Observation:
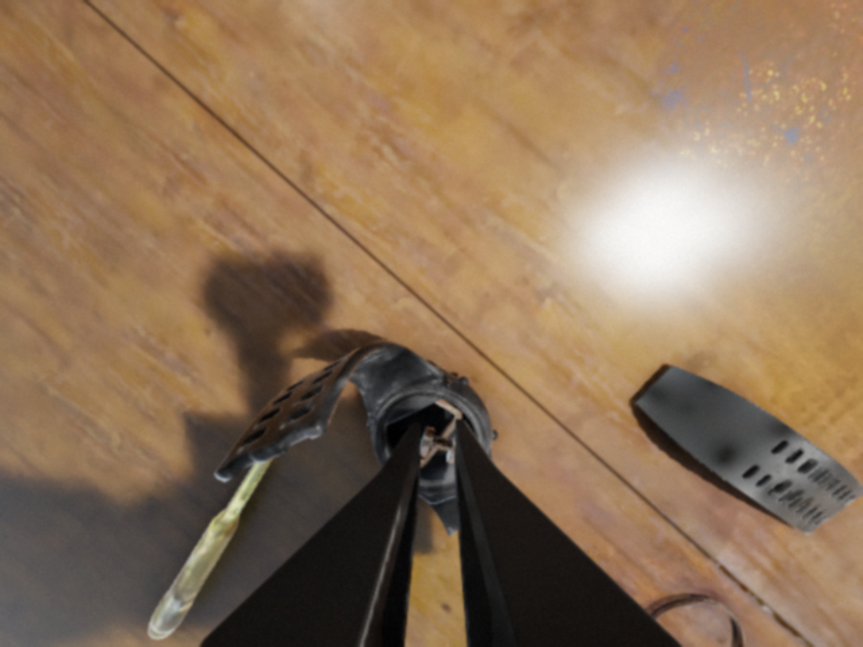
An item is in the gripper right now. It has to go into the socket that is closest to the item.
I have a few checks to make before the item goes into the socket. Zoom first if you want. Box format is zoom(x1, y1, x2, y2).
zoom(330, 330, 550, 550)
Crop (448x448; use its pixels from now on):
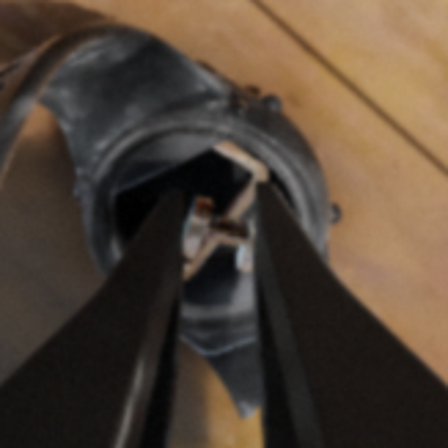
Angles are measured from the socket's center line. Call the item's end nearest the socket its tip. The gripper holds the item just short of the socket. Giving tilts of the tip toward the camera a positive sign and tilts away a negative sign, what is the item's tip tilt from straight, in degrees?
+20.6°
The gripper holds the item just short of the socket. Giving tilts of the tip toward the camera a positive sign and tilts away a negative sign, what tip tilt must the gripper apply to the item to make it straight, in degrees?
-20.6°
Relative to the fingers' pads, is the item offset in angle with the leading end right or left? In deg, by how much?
Unclear from this view: probably between 16.0 degrees left and 16.0 degrees right. A closer look or another angle would help.
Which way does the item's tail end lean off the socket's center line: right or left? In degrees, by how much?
8.0 degrees right
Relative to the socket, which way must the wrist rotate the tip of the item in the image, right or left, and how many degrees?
Right, 8.0 degrees
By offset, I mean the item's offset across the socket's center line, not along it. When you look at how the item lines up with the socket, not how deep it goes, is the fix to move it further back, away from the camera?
Yes
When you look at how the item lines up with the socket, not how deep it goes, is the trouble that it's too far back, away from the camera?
No
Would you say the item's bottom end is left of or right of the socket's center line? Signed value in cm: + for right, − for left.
0.43
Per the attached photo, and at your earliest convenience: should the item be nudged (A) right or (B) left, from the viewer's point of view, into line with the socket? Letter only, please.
B
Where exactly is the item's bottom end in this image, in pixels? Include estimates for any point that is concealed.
x=224, y=226
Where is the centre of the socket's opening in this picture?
x=199, y=227
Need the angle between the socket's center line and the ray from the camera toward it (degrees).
32.7
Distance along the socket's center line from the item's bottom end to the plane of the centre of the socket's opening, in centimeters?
0.35 cm
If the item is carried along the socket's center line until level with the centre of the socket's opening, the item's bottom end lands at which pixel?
x=226, y=215
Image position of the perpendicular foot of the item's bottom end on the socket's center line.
x=197, y=238
